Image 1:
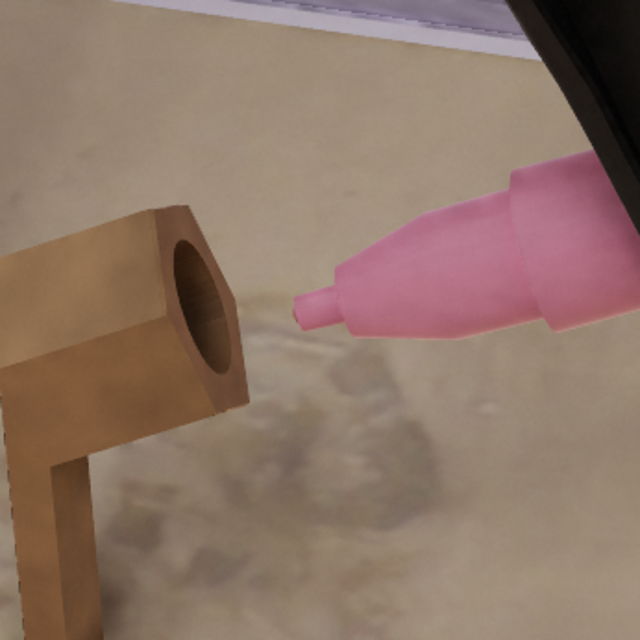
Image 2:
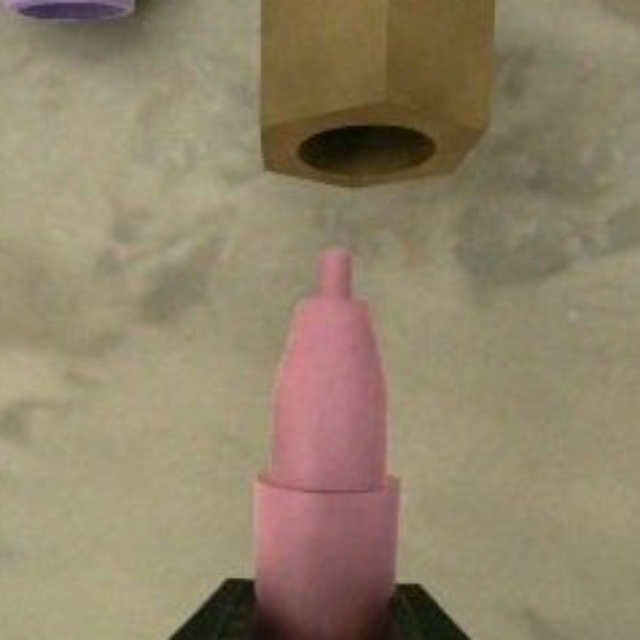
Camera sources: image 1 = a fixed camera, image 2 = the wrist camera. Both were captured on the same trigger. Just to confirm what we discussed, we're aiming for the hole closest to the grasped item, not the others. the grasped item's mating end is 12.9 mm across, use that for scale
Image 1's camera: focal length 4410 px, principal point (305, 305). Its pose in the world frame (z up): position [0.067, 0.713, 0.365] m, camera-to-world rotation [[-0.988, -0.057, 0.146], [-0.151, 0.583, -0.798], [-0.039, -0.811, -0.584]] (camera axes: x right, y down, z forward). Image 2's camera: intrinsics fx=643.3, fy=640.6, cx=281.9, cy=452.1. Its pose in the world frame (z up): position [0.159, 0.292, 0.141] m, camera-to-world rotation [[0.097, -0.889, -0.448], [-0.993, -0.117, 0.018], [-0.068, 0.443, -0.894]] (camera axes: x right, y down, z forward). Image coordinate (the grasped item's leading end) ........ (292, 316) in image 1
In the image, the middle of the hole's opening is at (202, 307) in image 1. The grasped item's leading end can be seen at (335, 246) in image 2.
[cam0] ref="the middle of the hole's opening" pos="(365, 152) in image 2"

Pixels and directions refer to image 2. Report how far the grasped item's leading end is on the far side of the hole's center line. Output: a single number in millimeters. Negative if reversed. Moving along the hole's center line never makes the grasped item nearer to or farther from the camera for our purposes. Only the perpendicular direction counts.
+3
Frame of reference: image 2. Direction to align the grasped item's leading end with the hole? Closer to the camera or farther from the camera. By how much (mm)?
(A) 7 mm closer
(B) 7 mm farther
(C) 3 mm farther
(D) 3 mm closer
D
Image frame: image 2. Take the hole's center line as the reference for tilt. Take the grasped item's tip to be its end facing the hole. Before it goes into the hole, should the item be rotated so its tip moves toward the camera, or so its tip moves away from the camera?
It should be rotated so its tip moves away from the camera.
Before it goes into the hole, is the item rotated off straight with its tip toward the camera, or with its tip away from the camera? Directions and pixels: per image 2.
It's rotated with its tip toward the camera.
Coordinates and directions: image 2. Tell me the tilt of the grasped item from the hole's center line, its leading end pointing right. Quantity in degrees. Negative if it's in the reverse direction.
+1
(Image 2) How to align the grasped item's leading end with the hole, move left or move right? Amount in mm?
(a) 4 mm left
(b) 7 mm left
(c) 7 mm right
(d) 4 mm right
d
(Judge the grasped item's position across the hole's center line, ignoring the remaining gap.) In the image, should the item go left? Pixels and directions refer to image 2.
No
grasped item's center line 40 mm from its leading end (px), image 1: (609, 231)
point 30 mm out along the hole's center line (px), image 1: (431, 234)
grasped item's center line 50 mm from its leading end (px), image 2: (323, 609)
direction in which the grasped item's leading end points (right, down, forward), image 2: [0.02, -0.99, -0.15]
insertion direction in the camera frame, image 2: [0.02, -1.00, -0.10]
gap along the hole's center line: 11 mm
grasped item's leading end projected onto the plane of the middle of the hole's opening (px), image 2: (337, 161)
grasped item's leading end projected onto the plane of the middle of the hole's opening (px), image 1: (210, 342)
